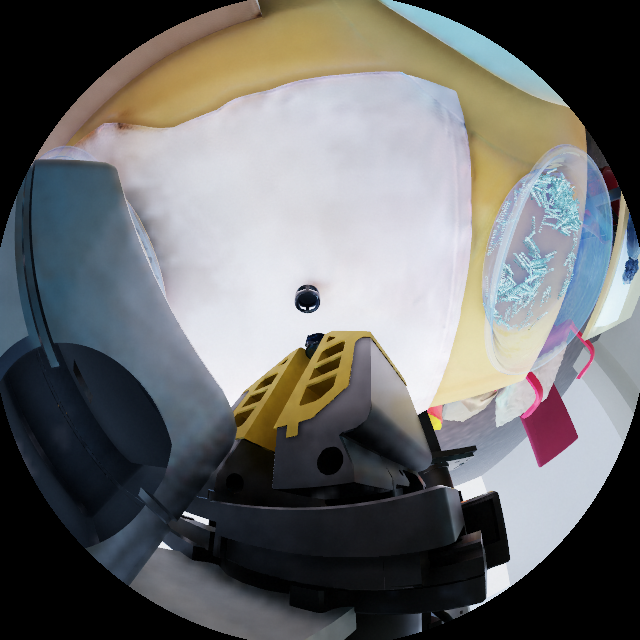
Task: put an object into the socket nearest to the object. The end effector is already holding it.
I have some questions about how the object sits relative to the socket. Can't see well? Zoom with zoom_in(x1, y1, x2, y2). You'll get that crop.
zoom_in(280, 260, 380, 360)
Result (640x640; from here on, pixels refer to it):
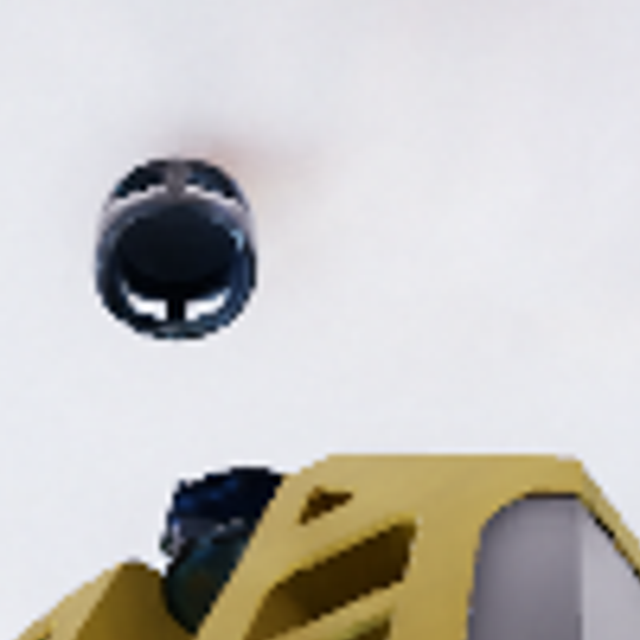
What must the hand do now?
Swing the object's back end 5.3° closer to the camera, pivoting on its leading end. Shift the object 6.5 mm left and 3.5 mm closer to the camera. Then push it straight in.
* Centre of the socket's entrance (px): [175, 274]
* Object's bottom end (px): [248, 526]
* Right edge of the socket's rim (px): [244, 274]
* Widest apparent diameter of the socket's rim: 138 px
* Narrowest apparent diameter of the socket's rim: 118 px
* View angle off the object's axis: 44.6°
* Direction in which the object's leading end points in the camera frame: [0.00, -0.63, 0.78]
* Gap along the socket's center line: 34.0 mm
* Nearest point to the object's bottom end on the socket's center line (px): [165, 490]
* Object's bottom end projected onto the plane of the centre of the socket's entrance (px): [241, 305]
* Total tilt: 5.4°
